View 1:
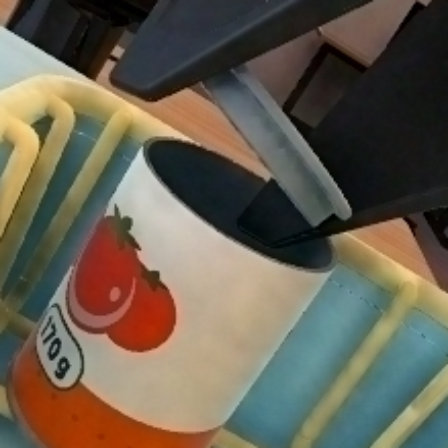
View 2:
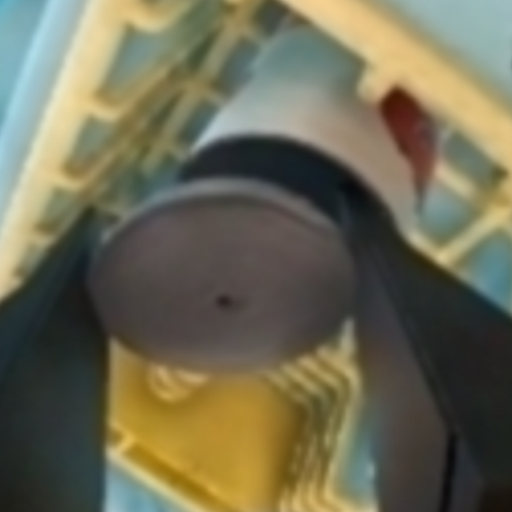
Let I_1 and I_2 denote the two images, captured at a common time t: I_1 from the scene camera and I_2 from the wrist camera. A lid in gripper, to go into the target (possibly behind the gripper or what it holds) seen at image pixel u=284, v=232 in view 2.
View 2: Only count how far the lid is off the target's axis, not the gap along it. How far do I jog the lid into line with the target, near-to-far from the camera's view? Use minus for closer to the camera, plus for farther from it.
-3 mm
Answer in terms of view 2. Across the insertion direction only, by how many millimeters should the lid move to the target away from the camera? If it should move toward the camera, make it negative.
-3 mm
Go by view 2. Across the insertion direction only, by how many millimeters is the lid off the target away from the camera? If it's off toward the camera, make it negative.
+3 mm
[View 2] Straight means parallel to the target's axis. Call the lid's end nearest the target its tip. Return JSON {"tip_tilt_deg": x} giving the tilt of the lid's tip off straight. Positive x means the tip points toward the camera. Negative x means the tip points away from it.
{"tip_tilt_deg": -8}
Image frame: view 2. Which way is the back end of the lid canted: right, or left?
It's canted right.
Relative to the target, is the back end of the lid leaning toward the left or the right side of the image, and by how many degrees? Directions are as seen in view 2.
Toward the right side, 23 degrees
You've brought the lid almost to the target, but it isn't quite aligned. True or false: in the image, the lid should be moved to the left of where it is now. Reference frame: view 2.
False
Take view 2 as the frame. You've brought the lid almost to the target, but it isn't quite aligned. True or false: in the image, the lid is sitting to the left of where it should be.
True
